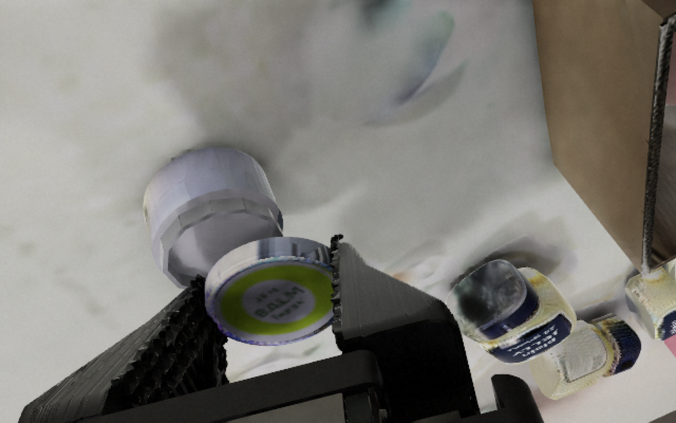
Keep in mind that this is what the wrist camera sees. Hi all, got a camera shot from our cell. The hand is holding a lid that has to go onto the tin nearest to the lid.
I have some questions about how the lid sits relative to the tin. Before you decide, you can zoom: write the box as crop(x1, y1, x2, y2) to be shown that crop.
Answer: crop(70, 60, 390, 380)
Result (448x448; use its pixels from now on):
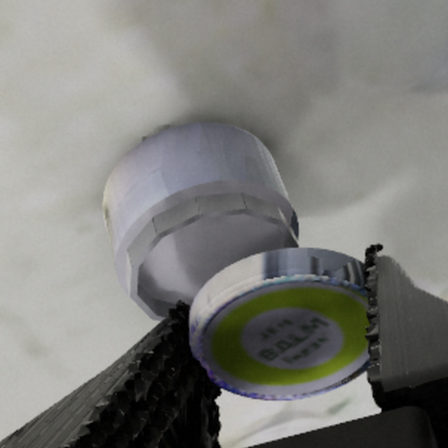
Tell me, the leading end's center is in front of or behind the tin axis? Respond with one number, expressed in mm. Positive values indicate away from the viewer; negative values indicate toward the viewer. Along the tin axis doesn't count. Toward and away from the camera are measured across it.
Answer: 6.4
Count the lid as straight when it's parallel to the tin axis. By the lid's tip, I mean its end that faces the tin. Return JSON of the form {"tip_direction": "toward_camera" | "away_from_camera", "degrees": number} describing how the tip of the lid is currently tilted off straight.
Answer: {"tip_direction": "away_from_camera", "degrees": 3}
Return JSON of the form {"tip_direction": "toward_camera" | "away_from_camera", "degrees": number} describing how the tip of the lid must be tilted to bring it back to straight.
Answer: {"tip_direction": "toward_camera", "degrees": 3}
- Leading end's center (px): (290, 316)
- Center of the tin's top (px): (216, 271)
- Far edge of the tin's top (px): (234, 320)
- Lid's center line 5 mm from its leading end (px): (291, 336)
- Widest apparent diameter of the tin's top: 172 px
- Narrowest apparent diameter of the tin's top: 109 px
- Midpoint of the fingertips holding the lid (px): (291, 303)
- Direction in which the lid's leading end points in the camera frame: [-0.13, -0.71, 0.69]
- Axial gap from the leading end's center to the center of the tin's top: 12.2 mm
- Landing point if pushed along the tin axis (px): (274, 272)
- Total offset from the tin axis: 12.9 mm
